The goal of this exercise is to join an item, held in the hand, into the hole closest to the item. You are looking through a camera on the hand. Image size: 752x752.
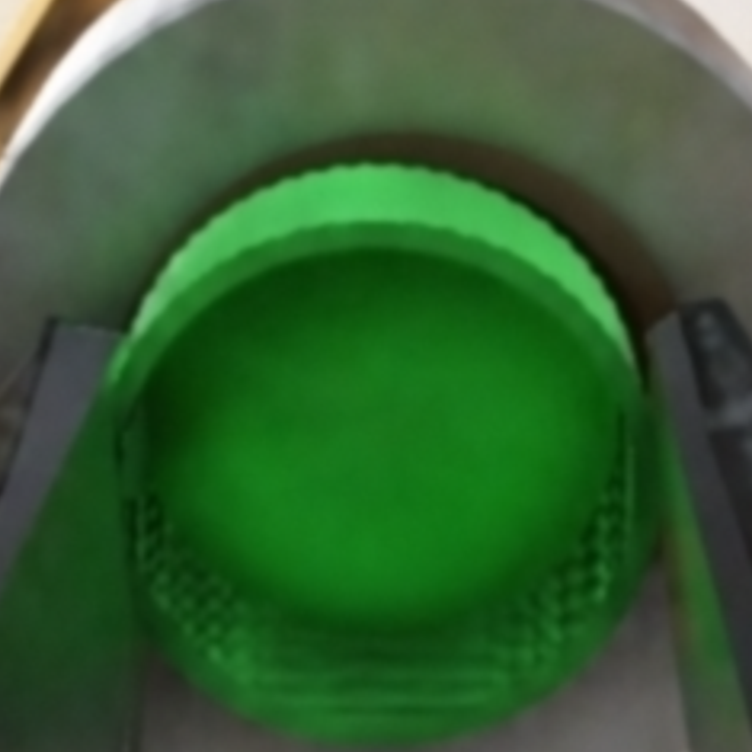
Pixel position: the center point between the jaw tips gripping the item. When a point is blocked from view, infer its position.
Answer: (371, 303)
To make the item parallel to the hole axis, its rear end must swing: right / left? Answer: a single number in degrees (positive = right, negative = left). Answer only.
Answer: 0
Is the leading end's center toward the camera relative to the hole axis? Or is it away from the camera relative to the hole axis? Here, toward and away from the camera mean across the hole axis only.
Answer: toward
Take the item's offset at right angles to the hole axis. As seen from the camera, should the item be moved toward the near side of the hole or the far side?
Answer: far
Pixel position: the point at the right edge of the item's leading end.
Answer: (636, 405)
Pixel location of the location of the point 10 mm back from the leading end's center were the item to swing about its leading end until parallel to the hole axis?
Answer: (377, 472)
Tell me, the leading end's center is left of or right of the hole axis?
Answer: left
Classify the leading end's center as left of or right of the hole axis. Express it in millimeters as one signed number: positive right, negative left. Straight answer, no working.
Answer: -1.6
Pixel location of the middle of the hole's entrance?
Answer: (404, 417)
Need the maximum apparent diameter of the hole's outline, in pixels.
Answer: 515 px
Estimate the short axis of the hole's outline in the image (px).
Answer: 480 px
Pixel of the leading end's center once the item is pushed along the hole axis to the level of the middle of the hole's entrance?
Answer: (379, 380)
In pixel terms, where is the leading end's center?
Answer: (378, 401)
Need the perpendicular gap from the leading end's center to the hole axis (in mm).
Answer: 3.0 mm
